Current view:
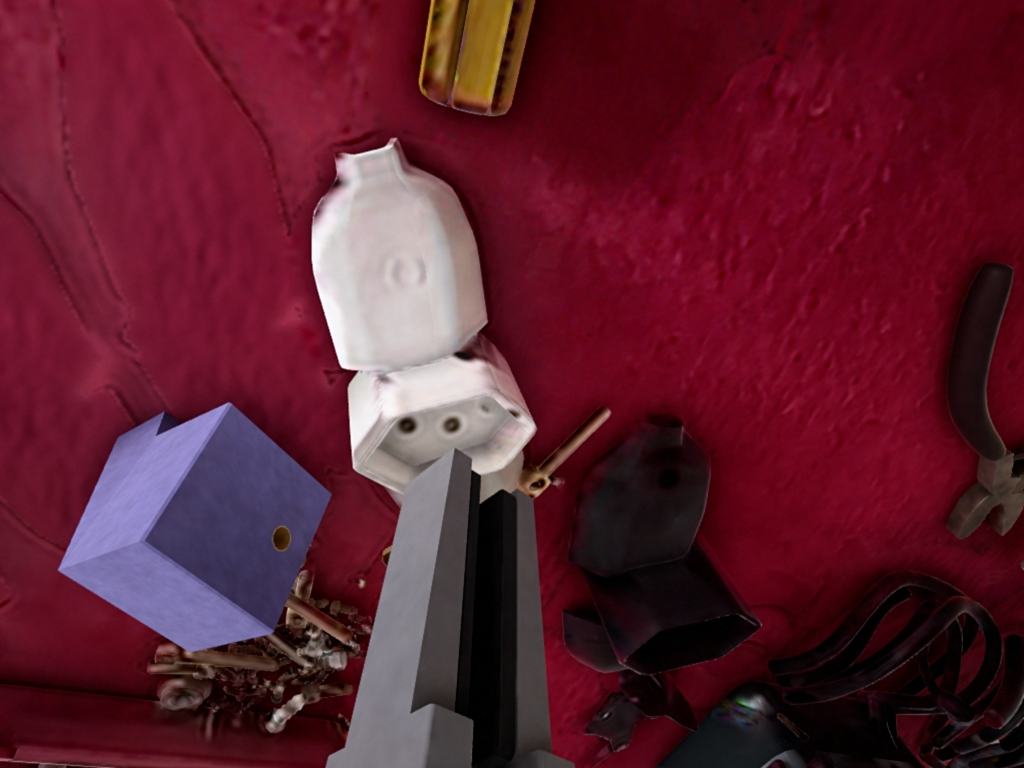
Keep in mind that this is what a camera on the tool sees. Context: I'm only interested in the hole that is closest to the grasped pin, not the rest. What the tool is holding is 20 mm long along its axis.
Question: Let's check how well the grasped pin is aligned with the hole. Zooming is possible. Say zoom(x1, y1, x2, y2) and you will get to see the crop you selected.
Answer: zoom(230, 460, 420, 650)
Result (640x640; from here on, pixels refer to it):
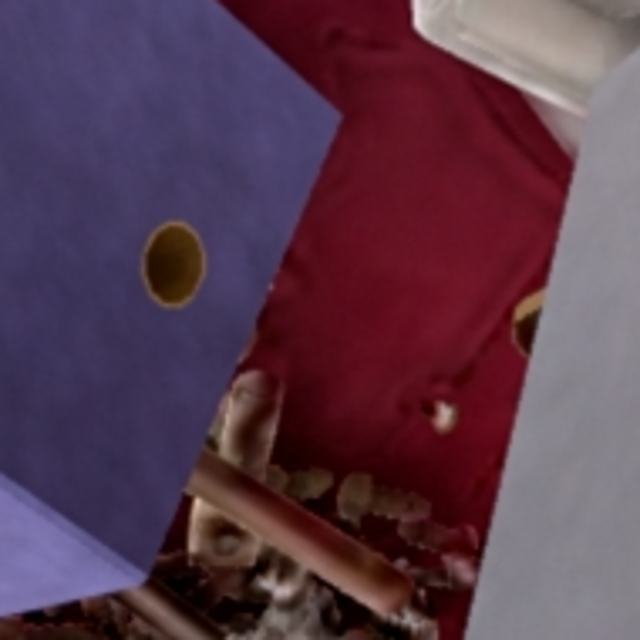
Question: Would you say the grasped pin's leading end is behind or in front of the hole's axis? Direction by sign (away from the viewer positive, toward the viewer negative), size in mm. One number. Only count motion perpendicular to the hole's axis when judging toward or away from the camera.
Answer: 6
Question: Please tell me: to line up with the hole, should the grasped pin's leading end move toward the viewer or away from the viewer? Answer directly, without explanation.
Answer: toward
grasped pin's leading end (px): (526, 335)
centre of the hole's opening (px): (174, 264)
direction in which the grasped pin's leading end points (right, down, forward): [-0.75, 0.49, 0.43]
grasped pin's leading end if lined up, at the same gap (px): (414, 189)
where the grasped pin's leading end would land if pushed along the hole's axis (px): (286, 400)
